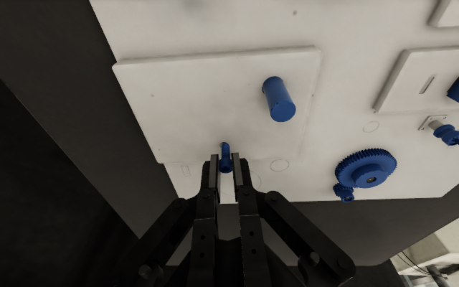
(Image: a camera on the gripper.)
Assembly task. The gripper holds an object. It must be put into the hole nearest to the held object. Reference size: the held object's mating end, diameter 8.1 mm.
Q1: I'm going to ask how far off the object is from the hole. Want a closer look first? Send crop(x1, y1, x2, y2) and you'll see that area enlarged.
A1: crop(180, 90, 280, 190)
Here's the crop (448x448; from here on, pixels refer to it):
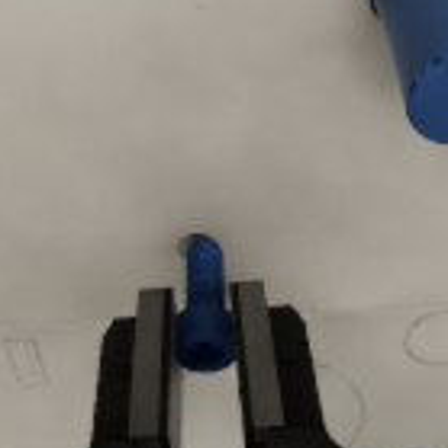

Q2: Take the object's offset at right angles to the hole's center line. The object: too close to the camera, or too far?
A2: Too close

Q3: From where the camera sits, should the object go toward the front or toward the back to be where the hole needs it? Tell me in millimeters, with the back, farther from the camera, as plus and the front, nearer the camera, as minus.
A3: +2.2 mm

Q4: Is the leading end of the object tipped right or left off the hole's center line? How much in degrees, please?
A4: 1° left

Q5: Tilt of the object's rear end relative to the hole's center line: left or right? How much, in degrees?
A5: 1° right

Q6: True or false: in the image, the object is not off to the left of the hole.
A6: True

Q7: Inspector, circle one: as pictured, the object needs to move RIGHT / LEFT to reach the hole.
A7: Left
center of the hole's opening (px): (197, 249)
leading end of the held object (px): (205, 252)
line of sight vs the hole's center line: 43°
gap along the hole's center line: 3.4 mm
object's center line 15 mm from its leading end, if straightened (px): (203, 302)
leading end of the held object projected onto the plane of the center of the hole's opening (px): (205, 242)
